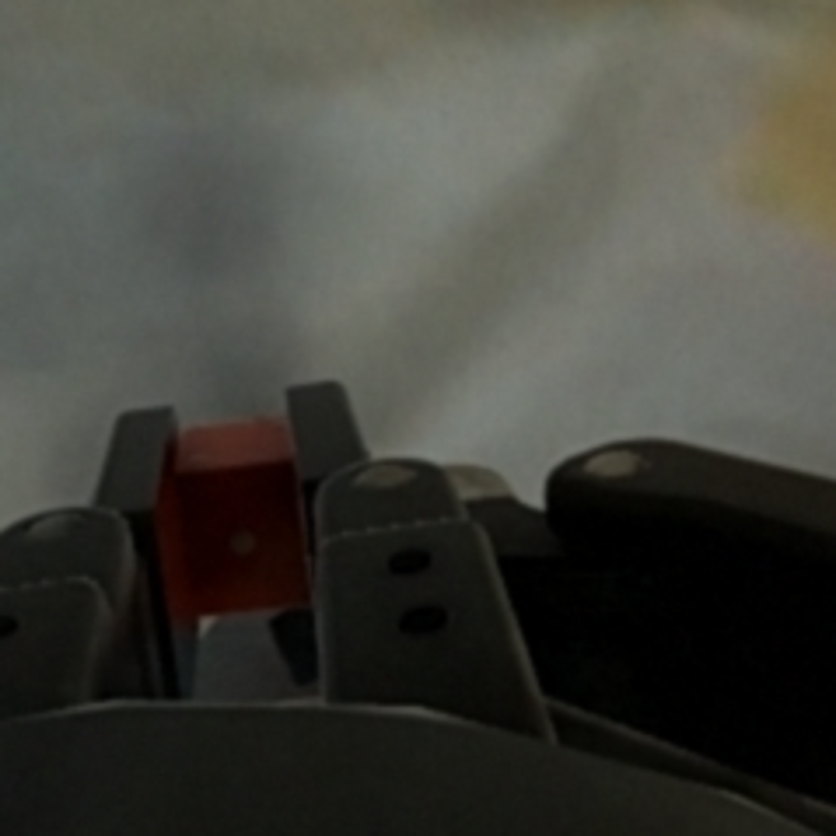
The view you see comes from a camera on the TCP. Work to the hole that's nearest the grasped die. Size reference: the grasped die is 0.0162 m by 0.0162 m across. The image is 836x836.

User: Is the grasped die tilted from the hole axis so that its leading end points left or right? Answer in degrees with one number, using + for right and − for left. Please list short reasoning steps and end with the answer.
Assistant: Leading end at [262, 582]
10 mm back along its center line: [248, 495]
If it were straight, that would be at [226, 504]
The difference has a component of 24.0 px right
At about 9.35 px/mm, that's 24.0 / 9.35 = 2.6 mm
Its back end leans asin(2.6 / 10) = 15° that way, so its leading end points left
So: -15

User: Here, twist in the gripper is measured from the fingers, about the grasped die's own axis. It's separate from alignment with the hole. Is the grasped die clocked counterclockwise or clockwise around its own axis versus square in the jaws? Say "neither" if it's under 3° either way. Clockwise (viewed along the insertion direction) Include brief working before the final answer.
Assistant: Across its leading end, its midline runs from [190, 590] to [335, 575]
Square in the fingers, that would run from [190, 594] to [335, 571]
So it's rolled about 7° clockwise
So: clockwise

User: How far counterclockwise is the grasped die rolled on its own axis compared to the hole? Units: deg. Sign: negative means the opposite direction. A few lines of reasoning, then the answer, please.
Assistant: Across its leading end, its midline runs from [190, 590] to [335, 575]
Matched to the hole, that would run from [190, 599] to [333, 566]
So it's rolled about 17° clockwise
So: -17

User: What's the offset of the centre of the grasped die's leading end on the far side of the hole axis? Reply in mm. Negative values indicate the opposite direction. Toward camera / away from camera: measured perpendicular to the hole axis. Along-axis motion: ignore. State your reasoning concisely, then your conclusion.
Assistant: Leading end at [262, 582], hole at [351, 617]
Gap along the axis ≈ 9.3 mm
Pushed straight in, it lands at [295, 654]
Its miss has a component of 7.9 px to the near side
Scale that way ≈ 4.33 px/mm
Offset = 7.9 / 4.33 = 1.8 mm
So: -1.8
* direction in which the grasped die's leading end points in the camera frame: [0.15, 0.98, 0.14]
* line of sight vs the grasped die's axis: 67°
